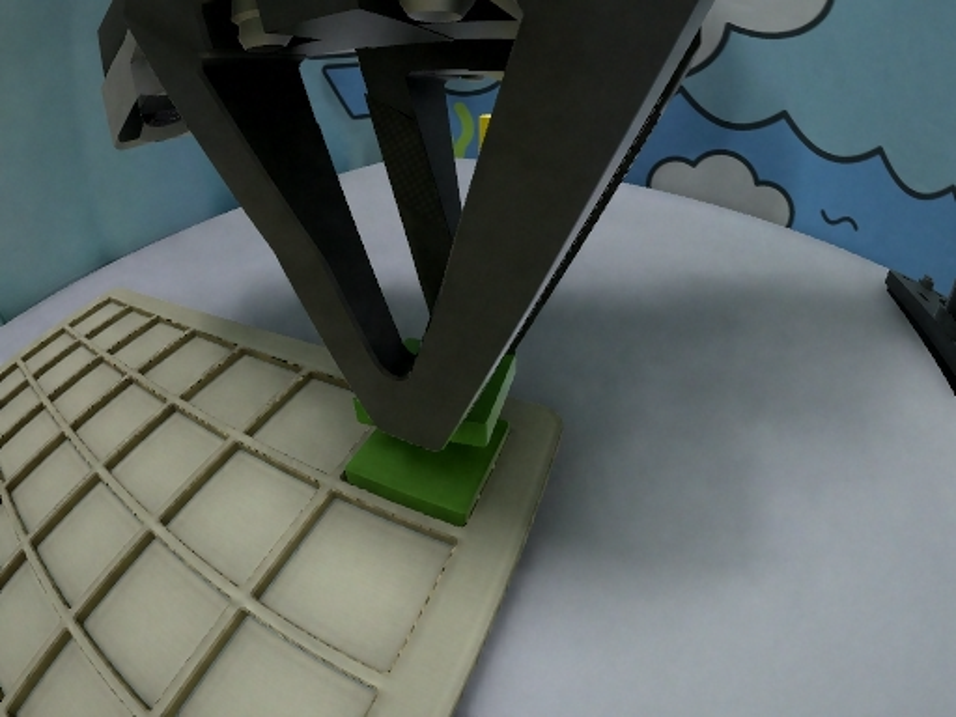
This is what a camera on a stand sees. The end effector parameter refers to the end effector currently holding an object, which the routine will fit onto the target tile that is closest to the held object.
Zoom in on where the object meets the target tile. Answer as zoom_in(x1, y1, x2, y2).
zoom_in(330, 270, 600, 540)
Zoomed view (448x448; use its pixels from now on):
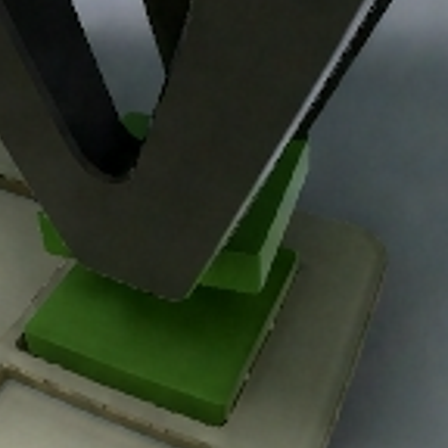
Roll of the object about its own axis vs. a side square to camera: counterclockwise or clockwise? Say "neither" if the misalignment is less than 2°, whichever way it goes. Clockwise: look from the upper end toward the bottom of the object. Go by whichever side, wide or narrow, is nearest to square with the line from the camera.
Clockwise
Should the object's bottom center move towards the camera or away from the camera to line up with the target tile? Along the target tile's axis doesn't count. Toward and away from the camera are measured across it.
Towards
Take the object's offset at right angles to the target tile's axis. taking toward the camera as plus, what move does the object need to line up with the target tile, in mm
+6.8 mm
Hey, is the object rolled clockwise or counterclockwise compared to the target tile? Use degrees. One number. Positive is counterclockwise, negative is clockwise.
5
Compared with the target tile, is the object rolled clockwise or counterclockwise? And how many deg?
Counterclockwise, 5°
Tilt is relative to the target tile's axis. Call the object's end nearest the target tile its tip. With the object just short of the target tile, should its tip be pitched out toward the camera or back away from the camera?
Back away from the camera
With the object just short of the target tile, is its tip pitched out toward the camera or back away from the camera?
Out toward the camera
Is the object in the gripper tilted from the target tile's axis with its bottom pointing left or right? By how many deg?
Right, 2°
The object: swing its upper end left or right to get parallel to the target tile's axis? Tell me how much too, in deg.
Right, 2°
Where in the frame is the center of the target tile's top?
(166, 290)
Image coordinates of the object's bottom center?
(185, 209)
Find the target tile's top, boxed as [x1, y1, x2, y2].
[19, 200, 301, 407]
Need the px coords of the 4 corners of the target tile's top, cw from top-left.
(124, 200), (301, 250), (224, 407), (19, 329)
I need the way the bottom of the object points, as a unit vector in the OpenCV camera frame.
[0.02, 0.86, 0.50]
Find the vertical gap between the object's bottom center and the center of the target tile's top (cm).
0.67 cm
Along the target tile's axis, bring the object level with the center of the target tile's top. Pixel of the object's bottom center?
(186, 249)
